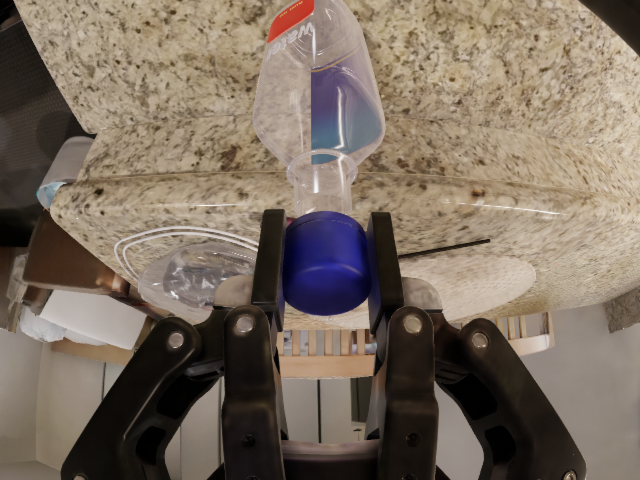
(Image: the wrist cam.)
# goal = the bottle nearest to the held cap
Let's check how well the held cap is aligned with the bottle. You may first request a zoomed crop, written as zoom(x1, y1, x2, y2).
zoom(240, 130, 470, 360)
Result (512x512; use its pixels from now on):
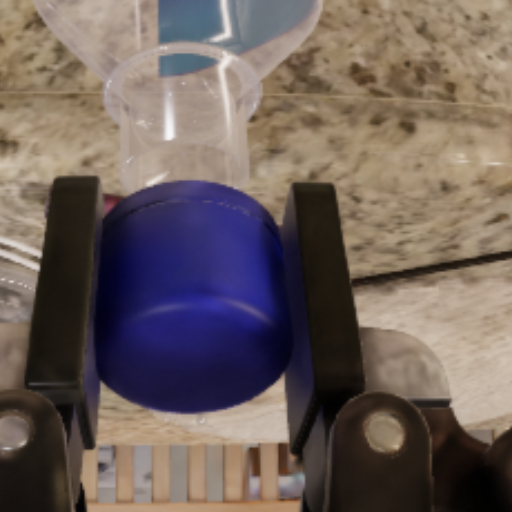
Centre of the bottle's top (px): [184, 175]
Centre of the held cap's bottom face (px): [187, 249]
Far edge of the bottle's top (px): [185, 208]
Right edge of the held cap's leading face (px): [280, 247]
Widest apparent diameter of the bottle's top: 131 px
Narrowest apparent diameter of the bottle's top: 70 px
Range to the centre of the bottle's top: 13.8 cm
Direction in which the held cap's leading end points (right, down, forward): [-0.01, -0.72, 0.70]
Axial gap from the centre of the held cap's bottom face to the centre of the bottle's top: 21.6 mm
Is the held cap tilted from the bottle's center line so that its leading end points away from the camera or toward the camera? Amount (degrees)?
17 degrees away
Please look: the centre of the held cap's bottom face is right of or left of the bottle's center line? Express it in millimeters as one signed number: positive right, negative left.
0.2
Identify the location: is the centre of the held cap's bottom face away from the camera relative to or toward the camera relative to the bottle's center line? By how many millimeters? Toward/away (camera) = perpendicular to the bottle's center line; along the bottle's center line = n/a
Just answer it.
11.5 mm toward
